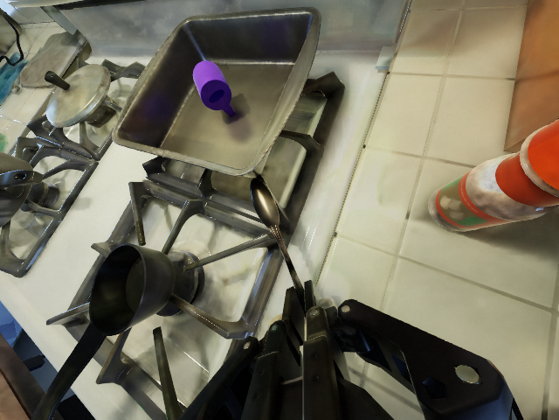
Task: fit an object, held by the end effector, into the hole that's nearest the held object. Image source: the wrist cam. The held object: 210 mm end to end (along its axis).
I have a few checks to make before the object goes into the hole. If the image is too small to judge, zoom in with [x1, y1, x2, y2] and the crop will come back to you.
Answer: [110, 20, 340, 250]
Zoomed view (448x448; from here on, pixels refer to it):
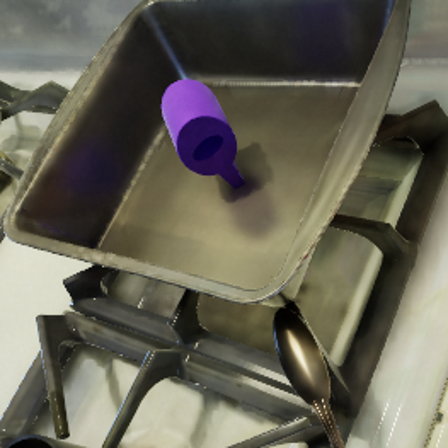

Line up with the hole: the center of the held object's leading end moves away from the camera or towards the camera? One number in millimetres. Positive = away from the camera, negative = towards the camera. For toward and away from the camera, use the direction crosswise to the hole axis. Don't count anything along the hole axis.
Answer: -10.9

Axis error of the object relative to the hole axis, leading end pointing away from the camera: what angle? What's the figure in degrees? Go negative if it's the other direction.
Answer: -3.1

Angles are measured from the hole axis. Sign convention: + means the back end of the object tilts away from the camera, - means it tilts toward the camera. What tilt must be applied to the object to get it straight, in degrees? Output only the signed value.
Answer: -3.1

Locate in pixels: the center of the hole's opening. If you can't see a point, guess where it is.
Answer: (208, 148)

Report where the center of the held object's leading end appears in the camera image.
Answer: (279, 308)

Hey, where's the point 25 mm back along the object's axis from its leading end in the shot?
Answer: (296, 348)

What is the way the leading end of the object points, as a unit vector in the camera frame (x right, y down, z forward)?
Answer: [-0.40, -0.87, 0.29]

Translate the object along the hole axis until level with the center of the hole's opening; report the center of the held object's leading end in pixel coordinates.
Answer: (214, 163)

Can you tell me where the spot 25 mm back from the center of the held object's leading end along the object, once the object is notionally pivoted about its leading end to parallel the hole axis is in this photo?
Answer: (296, 347)
